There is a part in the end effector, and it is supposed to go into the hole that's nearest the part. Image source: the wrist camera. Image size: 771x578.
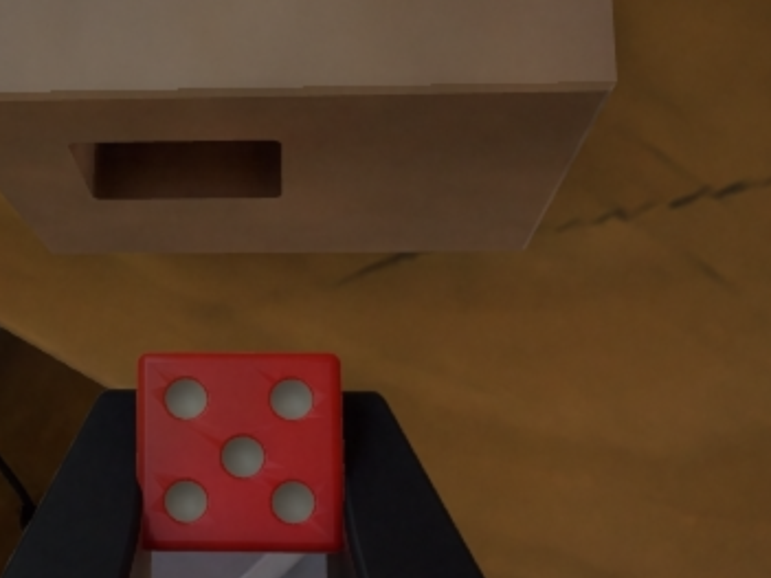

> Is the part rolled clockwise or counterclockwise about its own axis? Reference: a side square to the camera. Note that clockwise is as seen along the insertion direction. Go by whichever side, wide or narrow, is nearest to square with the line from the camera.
Counterclockwise

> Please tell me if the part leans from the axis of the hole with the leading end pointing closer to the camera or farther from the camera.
Closer

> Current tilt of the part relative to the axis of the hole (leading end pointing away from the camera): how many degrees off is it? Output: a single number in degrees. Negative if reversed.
-2.0

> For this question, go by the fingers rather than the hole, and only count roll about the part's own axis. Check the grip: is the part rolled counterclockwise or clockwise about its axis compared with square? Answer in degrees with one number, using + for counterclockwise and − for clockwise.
4.0

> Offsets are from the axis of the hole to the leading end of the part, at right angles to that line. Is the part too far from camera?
No

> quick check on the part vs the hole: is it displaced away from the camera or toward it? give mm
toward the camera, 11.3 mm

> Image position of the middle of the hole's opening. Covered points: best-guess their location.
(180, 171)

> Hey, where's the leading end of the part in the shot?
(240, 363)

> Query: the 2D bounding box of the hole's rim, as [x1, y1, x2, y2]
[60, 139, 287, 199]

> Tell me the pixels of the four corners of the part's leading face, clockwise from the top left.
(130, 350), (340, 351), (337, 374), (152, 374)

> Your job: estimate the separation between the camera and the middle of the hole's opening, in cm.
12.6 cm

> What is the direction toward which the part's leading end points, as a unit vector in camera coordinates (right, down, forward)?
[0.01, -0.98, 0.22]

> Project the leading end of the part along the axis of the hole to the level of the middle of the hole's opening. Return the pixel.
(242, 133)

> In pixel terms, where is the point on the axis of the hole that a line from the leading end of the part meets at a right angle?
(176, 383)
